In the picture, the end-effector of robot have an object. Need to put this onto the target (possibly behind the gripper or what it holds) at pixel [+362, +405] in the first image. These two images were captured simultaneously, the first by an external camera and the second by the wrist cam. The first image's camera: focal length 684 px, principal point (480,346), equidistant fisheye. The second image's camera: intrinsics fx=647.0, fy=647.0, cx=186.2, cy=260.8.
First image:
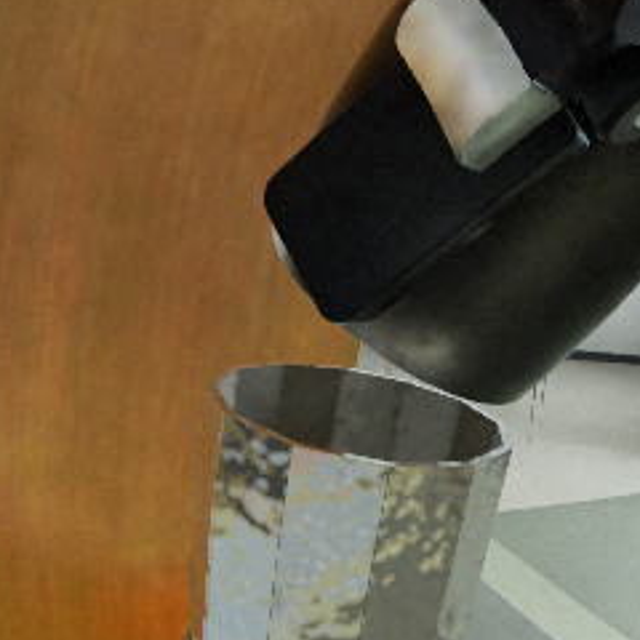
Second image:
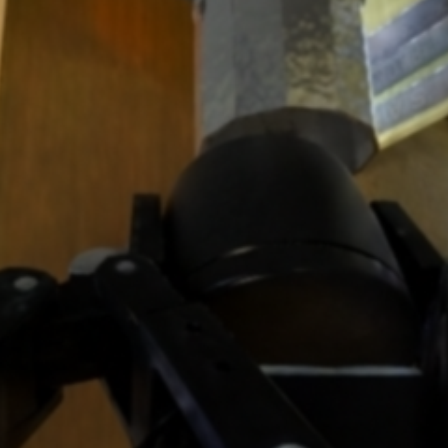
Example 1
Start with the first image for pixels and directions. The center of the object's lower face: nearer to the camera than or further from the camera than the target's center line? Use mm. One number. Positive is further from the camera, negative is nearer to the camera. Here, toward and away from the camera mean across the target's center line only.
+7.6
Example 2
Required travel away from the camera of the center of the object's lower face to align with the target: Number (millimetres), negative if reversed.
-7.6
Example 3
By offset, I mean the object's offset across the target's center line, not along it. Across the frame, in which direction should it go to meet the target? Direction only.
left
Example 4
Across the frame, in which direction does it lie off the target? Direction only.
right
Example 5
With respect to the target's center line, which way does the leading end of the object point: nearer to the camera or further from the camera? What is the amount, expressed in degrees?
Further, 12 degrees
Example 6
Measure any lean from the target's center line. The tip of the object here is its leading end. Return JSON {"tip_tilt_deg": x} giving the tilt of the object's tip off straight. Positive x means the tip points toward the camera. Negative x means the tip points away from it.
{"tip_tilt_deg": -12}
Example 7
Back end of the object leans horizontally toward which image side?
Right
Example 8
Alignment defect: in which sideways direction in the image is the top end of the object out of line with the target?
Right
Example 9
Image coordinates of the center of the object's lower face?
(401,303)
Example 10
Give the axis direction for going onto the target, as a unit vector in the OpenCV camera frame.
[-0.21, 0.96, 0.17]
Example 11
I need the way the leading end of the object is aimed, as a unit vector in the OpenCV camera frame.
[-0.58, 0.76, 0.29]
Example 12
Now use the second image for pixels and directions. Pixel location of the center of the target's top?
(286,156)
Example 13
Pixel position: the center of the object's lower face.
(259,212)
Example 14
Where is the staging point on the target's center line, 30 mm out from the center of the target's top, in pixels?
(293,258)
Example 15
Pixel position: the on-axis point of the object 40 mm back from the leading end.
(279,328)
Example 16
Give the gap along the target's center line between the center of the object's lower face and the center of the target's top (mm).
16.4 mm
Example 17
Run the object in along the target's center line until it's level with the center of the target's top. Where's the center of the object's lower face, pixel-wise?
(256,157)
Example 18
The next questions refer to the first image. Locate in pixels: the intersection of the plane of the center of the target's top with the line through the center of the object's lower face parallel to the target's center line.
(383,396)
